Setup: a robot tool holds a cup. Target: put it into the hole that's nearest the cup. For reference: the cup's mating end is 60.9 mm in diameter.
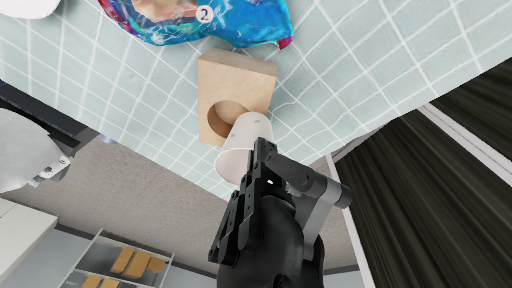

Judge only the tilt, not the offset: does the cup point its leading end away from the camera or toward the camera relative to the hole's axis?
toward
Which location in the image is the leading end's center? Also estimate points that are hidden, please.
(253, 126)
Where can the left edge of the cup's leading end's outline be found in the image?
(235, 121)
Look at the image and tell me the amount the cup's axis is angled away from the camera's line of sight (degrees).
39.7
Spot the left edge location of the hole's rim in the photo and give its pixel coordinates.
(207, 115)
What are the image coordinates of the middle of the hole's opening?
(230, 121)
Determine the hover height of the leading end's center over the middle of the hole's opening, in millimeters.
2
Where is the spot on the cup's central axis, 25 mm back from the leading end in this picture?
(251, 138)
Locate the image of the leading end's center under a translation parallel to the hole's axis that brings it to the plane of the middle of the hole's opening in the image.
(253, 125)
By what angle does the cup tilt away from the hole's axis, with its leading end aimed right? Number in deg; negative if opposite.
-1.4
